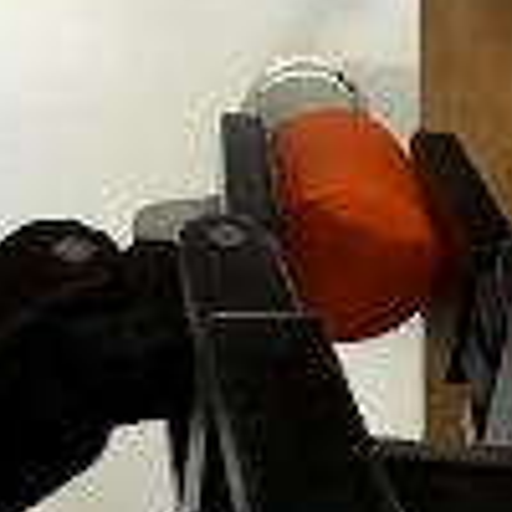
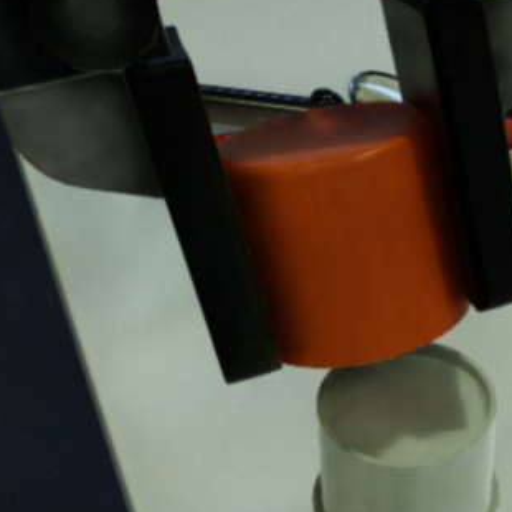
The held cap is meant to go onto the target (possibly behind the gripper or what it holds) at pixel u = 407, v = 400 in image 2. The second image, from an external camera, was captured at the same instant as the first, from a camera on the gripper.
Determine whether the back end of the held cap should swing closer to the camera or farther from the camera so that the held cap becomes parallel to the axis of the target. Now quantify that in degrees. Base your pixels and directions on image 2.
Closer, 18 degrees
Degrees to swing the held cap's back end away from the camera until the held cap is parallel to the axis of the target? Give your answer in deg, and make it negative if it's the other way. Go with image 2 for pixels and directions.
-18
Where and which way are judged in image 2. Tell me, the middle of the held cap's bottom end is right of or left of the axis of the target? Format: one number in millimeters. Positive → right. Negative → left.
-5
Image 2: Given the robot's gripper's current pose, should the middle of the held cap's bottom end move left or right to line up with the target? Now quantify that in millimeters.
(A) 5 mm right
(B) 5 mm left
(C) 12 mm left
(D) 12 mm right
A
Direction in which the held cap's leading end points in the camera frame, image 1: [0.02, -0.33, 0.94]
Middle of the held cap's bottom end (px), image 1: [327, 182]
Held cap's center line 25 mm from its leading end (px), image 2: [321, 132]
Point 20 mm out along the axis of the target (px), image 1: [307, 156]
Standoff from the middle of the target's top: 11 mm
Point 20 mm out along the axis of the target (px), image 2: [407, 285]
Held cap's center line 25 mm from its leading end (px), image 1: [346, 268]
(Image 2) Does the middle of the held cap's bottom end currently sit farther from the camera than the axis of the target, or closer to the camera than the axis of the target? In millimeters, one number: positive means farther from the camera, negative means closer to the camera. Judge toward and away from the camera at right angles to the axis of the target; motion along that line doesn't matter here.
4
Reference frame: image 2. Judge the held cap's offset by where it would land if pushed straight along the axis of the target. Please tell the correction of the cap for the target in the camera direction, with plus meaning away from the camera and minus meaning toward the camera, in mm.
-4 mm
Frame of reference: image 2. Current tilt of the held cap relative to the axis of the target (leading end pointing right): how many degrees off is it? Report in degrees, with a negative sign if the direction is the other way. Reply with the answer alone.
11
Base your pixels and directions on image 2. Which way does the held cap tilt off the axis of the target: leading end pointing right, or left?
Right
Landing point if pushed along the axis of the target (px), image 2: [368, 380]
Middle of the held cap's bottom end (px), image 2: [366, 319]
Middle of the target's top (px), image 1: [305, 142]
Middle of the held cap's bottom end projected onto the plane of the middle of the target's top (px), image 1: [325, 173]
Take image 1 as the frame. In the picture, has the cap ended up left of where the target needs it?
No
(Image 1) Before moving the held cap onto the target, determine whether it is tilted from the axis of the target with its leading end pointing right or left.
Left
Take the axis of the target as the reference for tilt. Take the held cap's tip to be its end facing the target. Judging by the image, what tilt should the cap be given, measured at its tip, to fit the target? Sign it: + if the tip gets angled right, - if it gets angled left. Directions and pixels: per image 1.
4°
